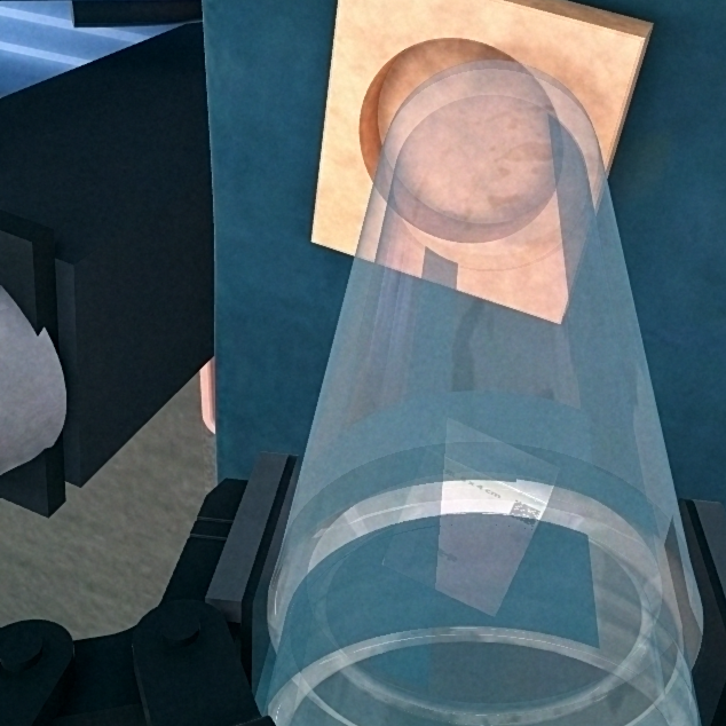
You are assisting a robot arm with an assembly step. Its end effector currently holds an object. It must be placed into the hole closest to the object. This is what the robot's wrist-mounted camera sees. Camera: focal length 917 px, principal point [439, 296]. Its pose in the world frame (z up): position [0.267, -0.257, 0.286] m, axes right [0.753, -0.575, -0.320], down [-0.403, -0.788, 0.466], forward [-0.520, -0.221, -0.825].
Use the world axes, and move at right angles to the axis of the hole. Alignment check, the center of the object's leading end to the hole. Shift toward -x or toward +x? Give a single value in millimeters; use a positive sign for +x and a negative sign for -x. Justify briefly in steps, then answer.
Move to the right ≈ -14.2 mm, along [0.79, -0.61, 0.00]
Move toward the bottom of the picture ≈ 0.1 mm, along [-0.61, -0.79, 0.00]
x: -14.2 × 0.79 + 0.1 × -0.61 = -11.3 mm
Final answer: -11.3

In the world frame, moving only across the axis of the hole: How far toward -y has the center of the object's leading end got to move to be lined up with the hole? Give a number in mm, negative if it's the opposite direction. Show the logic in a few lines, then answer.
Move to the right ≈ -14.2 mm, along [0.79, -0.61, 0.00]
Move toward the bottom of the picture ≈ 0.1 mm, along [-0.61, -0.79, 0.00]
y: -14.2 × -0.61 + 0.1 × -0.79 = 8.6 mm
Final answer: -8.6

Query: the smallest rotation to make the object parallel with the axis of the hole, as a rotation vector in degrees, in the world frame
[-13, -10, 0]

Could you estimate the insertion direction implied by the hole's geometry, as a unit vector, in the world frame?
[0.00, 0.00, -1.00]

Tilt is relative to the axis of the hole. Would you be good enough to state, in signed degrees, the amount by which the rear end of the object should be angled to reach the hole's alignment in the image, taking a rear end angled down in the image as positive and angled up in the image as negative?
-4°

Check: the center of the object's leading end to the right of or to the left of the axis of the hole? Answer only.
right

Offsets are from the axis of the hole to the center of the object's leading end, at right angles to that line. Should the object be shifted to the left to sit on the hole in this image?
Yes

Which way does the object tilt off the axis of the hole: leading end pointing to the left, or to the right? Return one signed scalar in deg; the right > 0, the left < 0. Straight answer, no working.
-16

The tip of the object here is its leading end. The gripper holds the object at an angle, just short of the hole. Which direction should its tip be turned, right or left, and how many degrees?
Right, 16 degrees
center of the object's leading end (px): [490, 162]
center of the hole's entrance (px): [457, 145]
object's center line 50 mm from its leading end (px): [488, 244]
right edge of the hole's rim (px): [563, 158]
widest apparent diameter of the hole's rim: 215 px
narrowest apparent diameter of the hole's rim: 193 px
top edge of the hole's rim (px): [458, 37]
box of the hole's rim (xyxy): [359, 37, 563, 242]
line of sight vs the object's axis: 25 degrees
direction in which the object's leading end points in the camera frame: [0.05, -0.55, 0.83]
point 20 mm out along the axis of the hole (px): [437, 167]
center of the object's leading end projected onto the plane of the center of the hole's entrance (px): [500, 150]
